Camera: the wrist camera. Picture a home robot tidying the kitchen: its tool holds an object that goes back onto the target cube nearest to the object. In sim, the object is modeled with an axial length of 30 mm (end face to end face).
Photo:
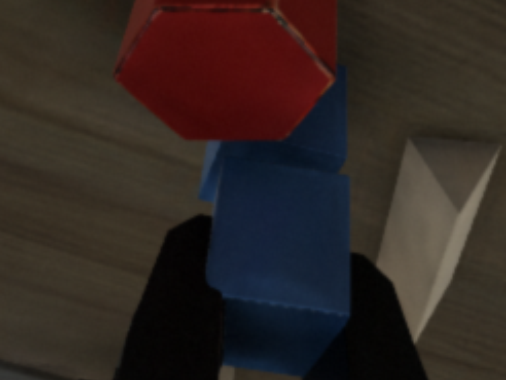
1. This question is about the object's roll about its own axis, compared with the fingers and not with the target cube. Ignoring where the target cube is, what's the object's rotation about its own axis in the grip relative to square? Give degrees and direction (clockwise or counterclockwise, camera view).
7.4° counterclockwise

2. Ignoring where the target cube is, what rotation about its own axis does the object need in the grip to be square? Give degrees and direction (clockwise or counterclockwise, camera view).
7.4° clockwise

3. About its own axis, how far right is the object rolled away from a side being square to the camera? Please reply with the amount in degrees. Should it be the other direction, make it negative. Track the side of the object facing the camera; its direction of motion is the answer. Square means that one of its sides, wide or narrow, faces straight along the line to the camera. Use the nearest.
6.7

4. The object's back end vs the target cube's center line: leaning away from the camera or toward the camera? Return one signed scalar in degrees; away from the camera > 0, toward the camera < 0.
-0.1

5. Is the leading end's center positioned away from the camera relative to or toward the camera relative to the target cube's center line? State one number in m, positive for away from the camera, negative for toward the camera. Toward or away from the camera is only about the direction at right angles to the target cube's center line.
-0.0090

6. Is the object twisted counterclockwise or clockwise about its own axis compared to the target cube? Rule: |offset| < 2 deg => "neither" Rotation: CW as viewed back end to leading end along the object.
counterclockwise

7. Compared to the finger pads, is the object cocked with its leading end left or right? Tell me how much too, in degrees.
right, 0.5 deg

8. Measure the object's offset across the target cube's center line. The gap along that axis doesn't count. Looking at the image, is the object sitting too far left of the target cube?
No

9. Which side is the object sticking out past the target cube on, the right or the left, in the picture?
right

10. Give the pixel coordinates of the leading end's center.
[276, 201]

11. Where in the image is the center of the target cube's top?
[269, 179]

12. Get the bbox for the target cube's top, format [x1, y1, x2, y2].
[196, 128, 348, 224]

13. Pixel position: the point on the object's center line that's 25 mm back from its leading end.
[267, 314]

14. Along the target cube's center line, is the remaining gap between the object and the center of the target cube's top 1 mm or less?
no

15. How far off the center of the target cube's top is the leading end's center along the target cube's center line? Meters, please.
0.0114 m

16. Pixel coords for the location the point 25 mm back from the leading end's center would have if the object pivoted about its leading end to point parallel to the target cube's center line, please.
[267, 314]

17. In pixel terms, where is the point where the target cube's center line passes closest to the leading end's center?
[265, 222]

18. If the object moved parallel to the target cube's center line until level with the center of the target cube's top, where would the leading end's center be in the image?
[280, 157]
